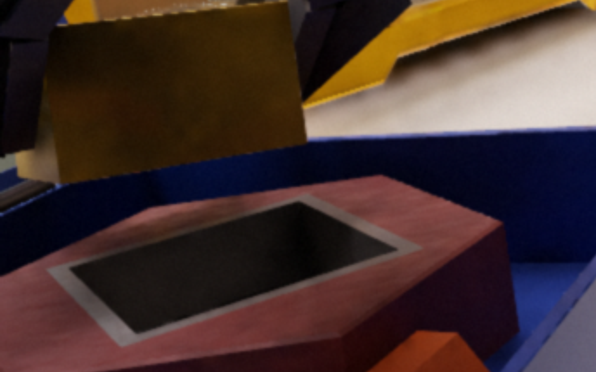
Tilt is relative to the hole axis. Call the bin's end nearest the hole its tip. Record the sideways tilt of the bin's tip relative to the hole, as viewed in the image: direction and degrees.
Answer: Left, 3°

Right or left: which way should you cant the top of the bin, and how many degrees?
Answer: Left, 3 degrees

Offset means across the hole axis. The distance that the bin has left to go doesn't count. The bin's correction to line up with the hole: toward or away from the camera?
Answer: Toward

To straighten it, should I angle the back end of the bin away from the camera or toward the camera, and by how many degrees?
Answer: Toward the camera, 10 degrees

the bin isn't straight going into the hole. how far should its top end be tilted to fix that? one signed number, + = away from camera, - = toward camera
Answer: -10°

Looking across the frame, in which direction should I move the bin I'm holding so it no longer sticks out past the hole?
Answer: To the right.
